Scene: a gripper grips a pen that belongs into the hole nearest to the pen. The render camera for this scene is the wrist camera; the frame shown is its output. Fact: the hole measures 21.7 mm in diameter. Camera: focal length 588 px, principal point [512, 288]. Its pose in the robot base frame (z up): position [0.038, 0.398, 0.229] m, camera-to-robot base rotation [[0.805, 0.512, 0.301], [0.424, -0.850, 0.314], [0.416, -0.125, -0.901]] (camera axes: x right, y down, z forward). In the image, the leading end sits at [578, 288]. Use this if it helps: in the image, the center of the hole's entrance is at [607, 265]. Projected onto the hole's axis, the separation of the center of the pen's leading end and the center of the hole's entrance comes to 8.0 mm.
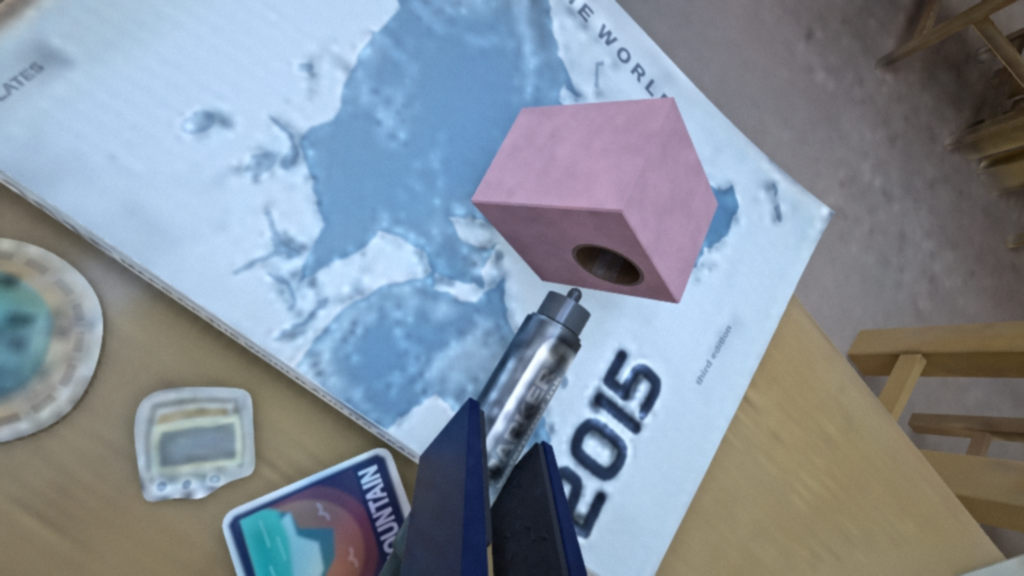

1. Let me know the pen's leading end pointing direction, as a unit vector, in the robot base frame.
[0.03, 0.99, 0.16]

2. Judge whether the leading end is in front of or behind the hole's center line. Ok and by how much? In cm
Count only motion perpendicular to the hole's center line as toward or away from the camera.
behind, 0.85 cm

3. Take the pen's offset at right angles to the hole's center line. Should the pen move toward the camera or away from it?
toward

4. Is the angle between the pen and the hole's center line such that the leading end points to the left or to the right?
right

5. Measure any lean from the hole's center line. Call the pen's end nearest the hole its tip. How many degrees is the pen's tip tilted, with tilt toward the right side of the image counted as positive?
5.5°

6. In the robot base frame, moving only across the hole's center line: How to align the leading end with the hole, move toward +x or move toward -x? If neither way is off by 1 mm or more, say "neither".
+x

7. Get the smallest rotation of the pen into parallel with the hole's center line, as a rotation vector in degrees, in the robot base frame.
[-9, 0, 2]

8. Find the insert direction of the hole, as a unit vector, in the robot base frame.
[0.00, 1.00, 0.00]

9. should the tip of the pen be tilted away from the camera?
yes

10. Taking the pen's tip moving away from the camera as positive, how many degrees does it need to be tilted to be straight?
7.8°
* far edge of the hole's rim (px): [601, 277]
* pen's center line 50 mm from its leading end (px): [500, 422]
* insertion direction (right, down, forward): [0.42, -0.85, 0.31]
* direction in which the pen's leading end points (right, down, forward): [0.51, -0.84, 0.17]
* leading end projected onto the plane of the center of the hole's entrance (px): [587, 268]
